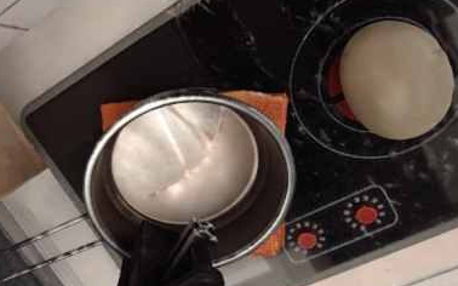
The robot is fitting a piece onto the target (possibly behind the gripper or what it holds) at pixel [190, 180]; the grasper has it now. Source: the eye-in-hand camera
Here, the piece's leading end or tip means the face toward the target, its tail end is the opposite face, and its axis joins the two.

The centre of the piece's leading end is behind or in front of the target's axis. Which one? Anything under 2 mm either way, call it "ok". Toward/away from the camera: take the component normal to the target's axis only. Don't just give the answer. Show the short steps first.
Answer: Leading end at [183, 165], target at [190, 180]
Gap along the axis ≈ 16.8 mm
Pushed straight on, it lands at [185, 156]
Its miss has a component of 22.4 px toward the viewer
Scale that way ≈ 1.55 px/mm
Offset = 22.4 / 1.55 = 14.5 mm
So: In front
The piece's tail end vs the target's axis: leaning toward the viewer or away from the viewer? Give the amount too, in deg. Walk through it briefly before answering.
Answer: Leading end at [183, 165]
20 mm back along its center line: [187, 185]
If it were straight, that would be at [181, 178]
The difference has a component of 6.1 px away from the viewer
At about 1.89 px/mm, that's 6.1 / 1.89 = 3.2 mm
Its tail end leans asin(3.2 / 20) = 9° that way, so its leading end points toward the viewer
So: 9 deg away
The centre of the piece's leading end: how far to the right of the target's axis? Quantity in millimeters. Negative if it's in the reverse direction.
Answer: -5.3
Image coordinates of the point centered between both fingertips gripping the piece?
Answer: [152, 239]
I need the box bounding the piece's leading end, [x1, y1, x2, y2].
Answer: [106, 90, 260, 226]
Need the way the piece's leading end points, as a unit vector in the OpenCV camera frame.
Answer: [-0.03, -0.42, 0.90]
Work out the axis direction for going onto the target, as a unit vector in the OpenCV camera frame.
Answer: [0.13, -0.25, 0.96]
